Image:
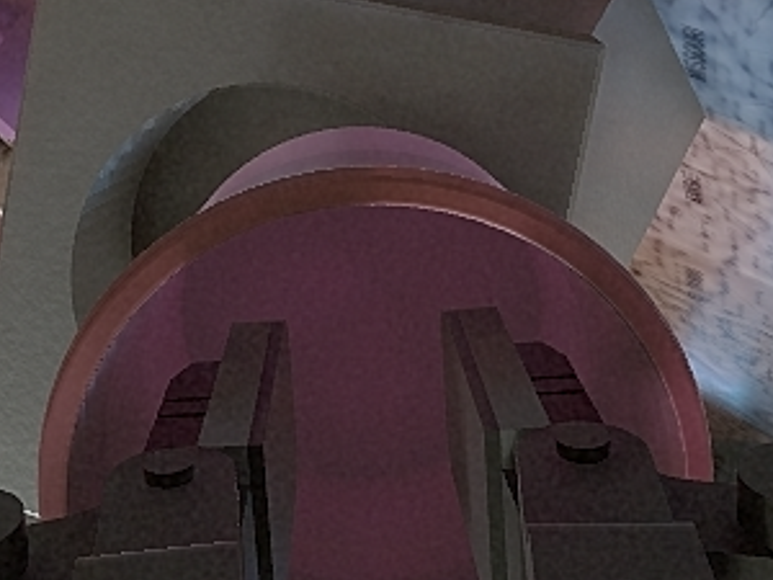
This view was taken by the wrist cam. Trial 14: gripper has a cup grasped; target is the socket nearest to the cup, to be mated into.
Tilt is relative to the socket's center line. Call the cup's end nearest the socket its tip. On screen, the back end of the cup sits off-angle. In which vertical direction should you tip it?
Up

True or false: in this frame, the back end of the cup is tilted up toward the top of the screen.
False

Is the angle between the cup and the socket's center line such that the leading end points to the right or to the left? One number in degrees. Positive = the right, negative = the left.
-9

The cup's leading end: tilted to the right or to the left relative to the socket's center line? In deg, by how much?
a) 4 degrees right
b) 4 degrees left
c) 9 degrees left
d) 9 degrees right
c
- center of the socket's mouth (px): (266, 287)
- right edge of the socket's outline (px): (472, 295)
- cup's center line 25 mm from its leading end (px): (365, 383)
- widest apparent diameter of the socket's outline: 413 px
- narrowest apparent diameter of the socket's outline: 392 px
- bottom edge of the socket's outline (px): (266, 488)
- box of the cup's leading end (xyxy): [173, 126, 548, 482]
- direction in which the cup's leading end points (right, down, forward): [0.01, -0.17, 0.99]
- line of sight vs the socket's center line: 18 degrees
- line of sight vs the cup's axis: 22 degrees
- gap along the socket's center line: 12.6 mm
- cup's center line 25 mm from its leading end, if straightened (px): (335, 360)
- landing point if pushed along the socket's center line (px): (370, 288)
